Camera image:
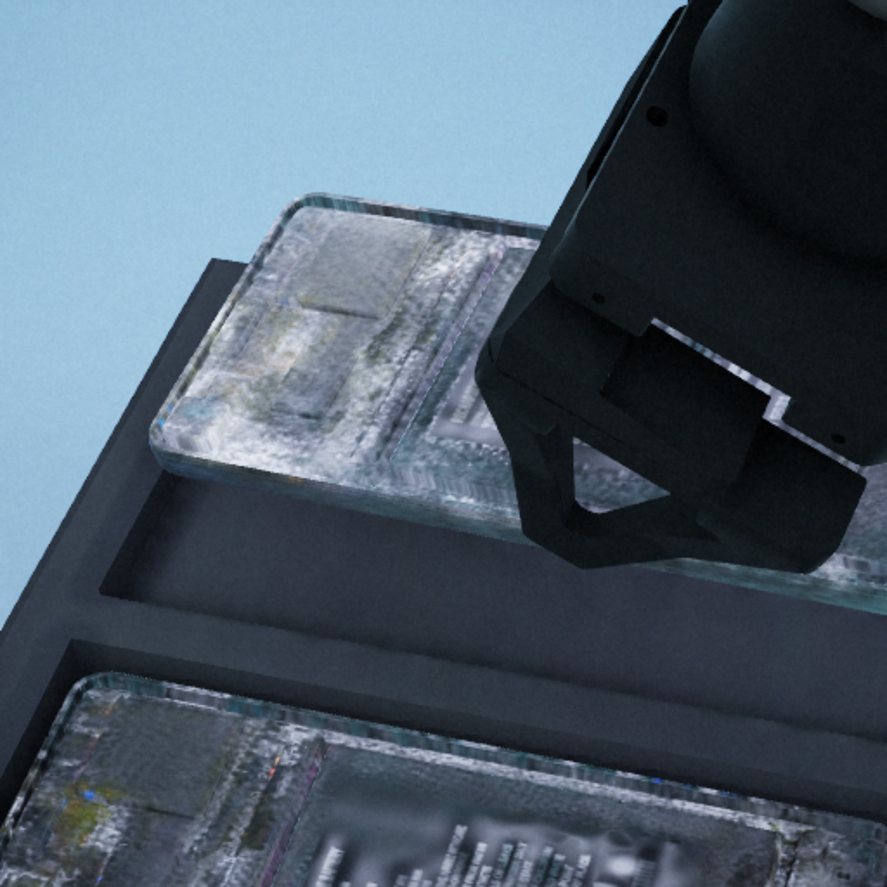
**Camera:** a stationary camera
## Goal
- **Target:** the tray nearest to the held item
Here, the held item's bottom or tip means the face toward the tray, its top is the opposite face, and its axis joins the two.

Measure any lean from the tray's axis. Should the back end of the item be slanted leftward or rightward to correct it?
It should be slanted rightward.

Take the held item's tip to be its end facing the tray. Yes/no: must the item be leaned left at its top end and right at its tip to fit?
no

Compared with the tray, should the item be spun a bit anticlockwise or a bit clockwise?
anticlockwise

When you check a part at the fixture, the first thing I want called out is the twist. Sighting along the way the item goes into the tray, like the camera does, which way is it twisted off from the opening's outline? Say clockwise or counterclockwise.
clockwise

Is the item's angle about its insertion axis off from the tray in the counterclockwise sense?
No.

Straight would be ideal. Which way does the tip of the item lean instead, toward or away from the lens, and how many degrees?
Away from the lens, 4°
